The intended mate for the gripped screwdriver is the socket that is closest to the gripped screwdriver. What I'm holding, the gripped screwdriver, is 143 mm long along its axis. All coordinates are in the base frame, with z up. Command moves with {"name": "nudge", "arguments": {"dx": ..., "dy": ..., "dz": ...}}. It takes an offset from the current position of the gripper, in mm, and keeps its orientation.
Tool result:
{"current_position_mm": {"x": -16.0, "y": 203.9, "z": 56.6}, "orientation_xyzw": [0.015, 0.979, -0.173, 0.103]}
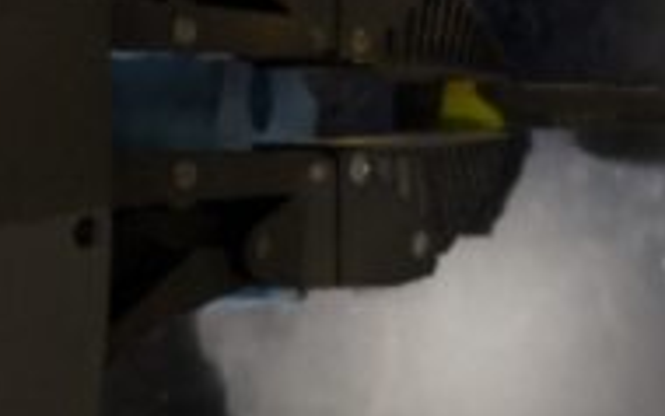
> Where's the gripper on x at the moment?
-16.0

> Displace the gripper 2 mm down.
{"name": "nudge", "arguments": {"dx": 0.0, "dy": 0.0, "dz": -2.0}}
